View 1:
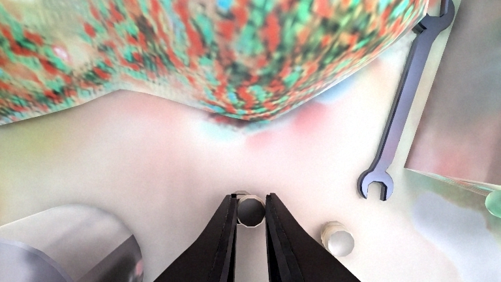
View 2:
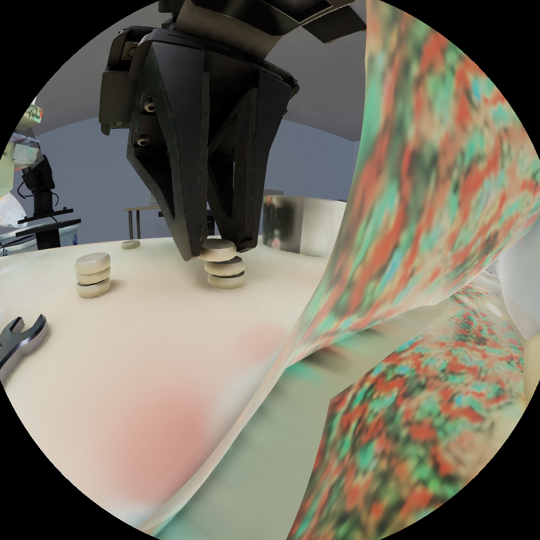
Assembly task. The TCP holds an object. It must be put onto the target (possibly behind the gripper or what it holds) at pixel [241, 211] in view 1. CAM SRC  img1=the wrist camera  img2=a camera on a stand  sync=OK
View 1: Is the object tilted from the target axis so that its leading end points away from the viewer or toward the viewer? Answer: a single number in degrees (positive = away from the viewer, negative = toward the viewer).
5
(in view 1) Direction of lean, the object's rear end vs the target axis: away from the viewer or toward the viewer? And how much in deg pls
5° toward
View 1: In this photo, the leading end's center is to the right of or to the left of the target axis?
Right
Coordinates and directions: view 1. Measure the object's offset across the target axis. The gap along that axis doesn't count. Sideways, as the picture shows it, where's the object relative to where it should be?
Too far right
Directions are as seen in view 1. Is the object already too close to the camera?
Yes
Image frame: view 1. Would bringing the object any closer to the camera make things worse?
Yes
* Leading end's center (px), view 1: (250,209)
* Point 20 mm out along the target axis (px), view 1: (240,228)
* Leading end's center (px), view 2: (215,254)
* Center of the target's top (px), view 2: (224,259)
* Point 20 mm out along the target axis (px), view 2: (225,208)
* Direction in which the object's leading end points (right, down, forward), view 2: [-0.12, 0.92, 0.38]
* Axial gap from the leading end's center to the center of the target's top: 2.9 mm
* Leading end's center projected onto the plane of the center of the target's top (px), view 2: (215,262)
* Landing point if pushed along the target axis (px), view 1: (250,207)
